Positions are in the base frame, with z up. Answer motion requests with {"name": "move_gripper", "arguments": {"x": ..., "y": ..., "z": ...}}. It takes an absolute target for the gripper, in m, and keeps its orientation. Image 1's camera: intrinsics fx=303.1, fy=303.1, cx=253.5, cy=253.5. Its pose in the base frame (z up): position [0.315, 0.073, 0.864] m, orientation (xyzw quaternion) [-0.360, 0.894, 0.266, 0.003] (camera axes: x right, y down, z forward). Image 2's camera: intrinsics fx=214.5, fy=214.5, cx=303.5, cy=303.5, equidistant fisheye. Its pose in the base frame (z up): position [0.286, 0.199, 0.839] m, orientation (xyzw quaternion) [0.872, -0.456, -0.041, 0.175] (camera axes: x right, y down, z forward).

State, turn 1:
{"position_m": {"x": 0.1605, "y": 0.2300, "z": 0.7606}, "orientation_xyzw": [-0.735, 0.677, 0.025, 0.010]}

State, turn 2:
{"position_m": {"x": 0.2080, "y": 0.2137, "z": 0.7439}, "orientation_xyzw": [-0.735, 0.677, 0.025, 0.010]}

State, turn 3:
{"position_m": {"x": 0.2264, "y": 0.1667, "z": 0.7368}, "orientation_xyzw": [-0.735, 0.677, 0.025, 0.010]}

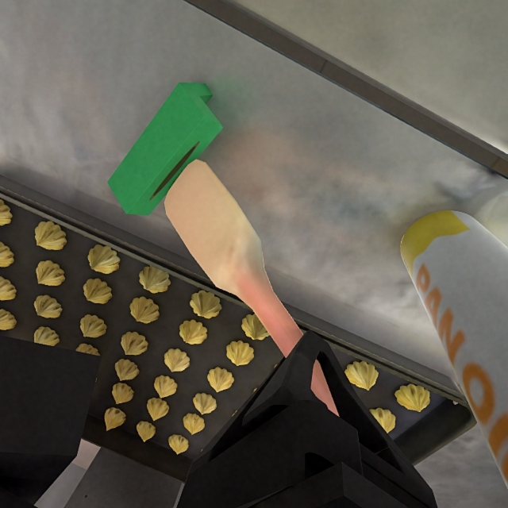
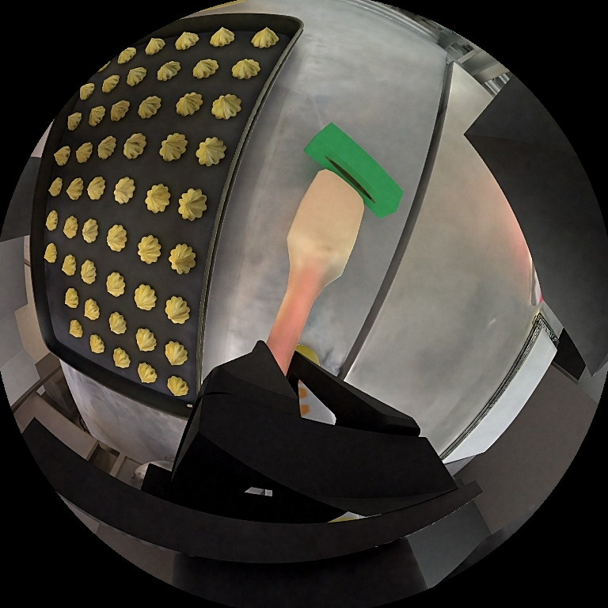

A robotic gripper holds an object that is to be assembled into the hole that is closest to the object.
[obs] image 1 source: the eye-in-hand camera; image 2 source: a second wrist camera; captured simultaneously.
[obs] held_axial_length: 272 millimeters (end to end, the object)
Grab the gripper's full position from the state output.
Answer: {"x": 0.2264, "y": 0.1667, "z": 0.7368}
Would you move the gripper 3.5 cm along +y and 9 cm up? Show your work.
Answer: Now at {"x": 0.2264, "y": 0.1667, "z": 0.7368}
Move by {"x": 0.0000, "y": 0.0350, "z": 0.0900}
x: 0.2264 + 0.0000 = 0.2264
y: 0.1667 + 0.0350 = 0.2017
z: 0.7368 + 0.0900 = 0.8268
So: {"name": "move_gripper", "arguments": {"x": 0.2264, "y": 0.2017, "z": 0.8268}}
